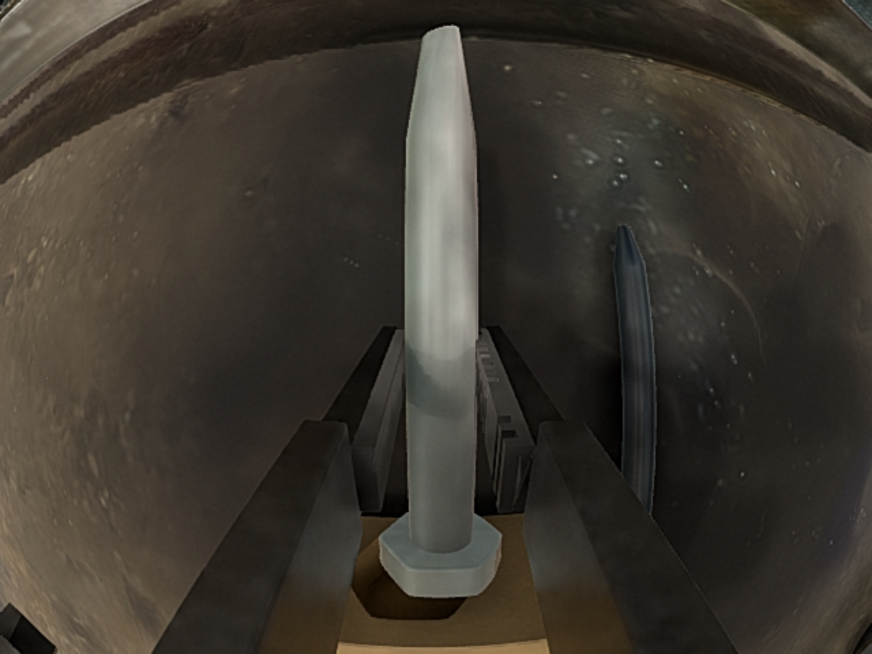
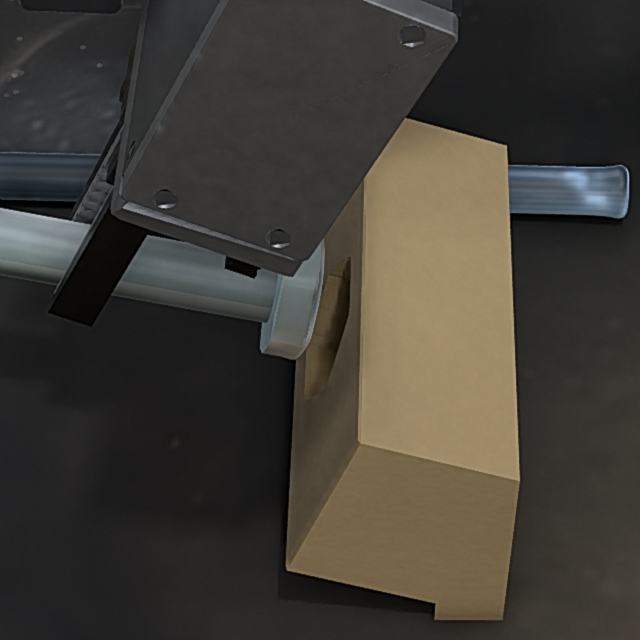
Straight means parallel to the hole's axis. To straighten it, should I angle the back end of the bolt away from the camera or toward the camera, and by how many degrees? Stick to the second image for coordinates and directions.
Toward the camera, 5 degrees
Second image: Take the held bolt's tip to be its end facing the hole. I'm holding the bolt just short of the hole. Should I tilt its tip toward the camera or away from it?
Away from the camera.
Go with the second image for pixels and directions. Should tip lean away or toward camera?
away
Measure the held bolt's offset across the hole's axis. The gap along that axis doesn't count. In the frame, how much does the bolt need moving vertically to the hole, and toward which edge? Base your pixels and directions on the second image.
7.2 mm, toward the bottom edge
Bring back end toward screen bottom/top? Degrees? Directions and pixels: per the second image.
Toward screen top, 4°
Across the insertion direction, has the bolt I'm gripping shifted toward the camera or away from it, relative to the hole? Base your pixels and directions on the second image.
It has shifted away from the camera.
